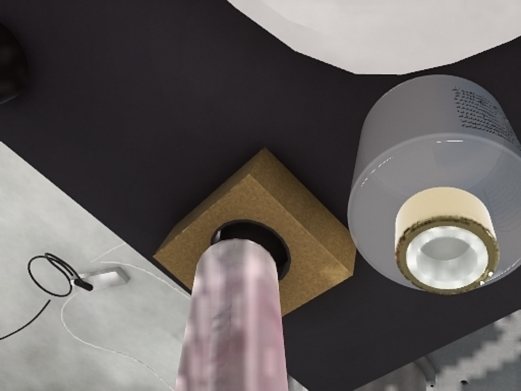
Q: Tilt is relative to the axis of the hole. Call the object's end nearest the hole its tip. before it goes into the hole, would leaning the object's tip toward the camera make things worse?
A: no
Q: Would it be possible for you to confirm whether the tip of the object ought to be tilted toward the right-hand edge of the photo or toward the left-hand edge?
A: It ought to be tilted toward the right-hand edge.
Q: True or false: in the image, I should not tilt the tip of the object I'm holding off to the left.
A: True
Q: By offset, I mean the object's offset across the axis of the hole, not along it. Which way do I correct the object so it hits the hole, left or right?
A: right
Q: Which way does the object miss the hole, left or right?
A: left
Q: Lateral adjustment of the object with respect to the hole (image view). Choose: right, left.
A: Right
